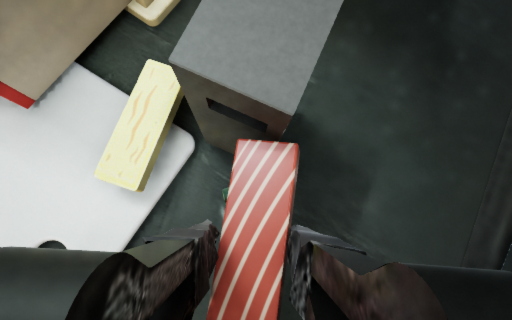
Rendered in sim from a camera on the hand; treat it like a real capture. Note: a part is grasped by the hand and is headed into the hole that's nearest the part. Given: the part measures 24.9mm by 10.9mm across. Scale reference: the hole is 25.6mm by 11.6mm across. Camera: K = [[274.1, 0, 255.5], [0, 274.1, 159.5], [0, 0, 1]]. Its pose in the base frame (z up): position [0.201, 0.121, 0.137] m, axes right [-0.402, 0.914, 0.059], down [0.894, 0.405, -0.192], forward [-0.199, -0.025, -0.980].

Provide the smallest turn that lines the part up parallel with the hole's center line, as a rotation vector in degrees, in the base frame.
[0, 1, -15]
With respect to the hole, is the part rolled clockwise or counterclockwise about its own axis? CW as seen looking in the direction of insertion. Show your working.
Across its leading end, its midline runs from [240, 141] to [299, 146]
Matched to the hole, that would run from [239, 139] to [299, 149]
So it's rolled about 16° counterclockwise
So: counterclockwise
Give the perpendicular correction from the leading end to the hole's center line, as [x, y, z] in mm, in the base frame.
[0.0, -16.2, 6.1]
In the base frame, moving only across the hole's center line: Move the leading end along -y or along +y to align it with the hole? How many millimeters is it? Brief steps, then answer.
Move right ≈ -16.6 mm, along [0.00, 1.00, -0.08]
Move farther from the camera ≈ -4.8 mm, along [0.00, -0.08, -1.00]
y: -16.6 × 1.0 + -4.8 × -0.08 = -16.2 mm
So: 16.2 mm -y
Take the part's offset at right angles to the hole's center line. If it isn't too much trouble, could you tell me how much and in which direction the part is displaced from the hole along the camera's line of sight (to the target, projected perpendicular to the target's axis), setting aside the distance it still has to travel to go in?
4.8 mm away from the camera
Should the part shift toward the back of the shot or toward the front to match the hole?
Toward the front
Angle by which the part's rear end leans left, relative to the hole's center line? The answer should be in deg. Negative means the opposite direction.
-15
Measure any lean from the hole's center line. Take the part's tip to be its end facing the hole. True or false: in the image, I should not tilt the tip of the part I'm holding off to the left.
True
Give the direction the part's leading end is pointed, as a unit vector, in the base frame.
[-0.97, -0.26, -0.02]
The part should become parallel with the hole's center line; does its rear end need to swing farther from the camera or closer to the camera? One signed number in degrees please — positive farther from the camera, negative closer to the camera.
3
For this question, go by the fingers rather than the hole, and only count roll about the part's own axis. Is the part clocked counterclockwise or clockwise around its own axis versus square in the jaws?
counterclockwise
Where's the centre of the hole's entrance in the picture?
[236, 116]
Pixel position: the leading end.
[269, 144]
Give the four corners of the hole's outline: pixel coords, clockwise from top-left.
[205, 96], [268, 124], [265, 133], [209, 108]
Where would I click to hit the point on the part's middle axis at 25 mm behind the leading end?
[260, 204]
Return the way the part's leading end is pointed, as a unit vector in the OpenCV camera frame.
[0.15, -0.96, 0.22]
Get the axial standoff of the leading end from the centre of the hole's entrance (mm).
3.5
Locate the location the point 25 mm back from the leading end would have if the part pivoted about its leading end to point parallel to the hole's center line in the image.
[244, 200]
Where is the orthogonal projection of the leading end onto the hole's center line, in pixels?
[233, 123]
